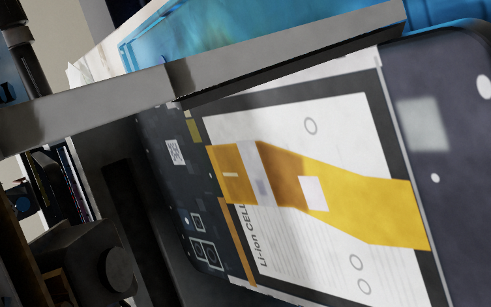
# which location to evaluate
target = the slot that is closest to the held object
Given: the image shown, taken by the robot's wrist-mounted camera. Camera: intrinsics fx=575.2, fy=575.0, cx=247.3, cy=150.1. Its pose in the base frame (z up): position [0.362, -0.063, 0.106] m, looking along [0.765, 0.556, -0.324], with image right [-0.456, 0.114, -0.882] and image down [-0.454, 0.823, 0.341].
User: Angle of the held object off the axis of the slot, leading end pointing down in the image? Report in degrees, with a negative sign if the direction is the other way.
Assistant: 3

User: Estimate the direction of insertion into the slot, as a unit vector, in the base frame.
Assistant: [0.90, 0.44, 0.00]

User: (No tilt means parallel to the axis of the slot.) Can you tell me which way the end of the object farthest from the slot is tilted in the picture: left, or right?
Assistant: Right

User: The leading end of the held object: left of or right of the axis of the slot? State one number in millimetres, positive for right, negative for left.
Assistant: 6.1

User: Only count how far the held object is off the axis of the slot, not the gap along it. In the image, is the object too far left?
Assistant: No

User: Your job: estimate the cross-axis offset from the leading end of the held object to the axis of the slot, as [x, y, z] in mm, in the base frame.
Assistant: [-10.6, 21.4, 14.7]

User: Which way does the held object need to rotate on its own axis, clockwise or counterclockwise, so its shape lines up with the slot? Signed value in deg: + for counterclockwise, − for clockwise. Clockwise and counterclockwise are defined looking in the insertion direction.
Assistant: -1

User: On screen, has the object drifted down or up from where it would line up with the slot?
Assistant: Up

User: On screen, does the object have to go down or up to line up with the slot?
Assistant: Down

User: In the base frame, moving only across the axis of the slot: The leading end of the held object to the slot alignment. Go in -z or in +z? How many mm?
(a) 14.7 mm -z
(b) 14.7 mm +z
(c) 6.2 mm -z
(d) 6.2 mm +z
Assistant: b

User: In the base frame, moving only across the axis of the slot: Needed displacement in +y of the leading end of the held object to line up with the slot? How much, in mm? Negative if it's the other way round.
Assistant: 21.4

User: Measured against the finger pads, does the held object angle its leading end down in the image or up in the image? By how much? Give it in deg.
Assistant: 0 degrees

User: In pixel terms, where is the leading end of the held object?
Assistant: (167, 186)

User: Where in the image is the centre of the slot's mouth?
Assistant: (148, 248)

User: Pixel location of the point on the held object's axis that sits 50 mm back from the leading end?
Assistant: (227, 191)

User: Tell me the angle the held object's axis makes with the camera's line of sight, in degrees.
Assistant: 24 degrees

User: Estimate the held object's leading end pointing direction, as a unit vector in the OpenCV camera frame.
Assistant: [-0.53, 0.02, 0.85]

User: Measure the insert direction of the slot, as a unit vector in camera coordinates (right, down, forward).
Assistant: [-0.36, -0.04, 0.93]

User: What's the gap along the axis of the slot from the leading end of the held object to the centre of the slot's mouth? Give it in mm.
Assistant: 11.2 mm

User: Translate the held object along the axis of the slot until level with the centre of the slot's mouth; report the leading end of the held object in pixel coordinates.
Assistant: (161, 184)

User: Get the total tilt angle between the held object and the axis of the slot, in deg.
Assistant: 12 degrees
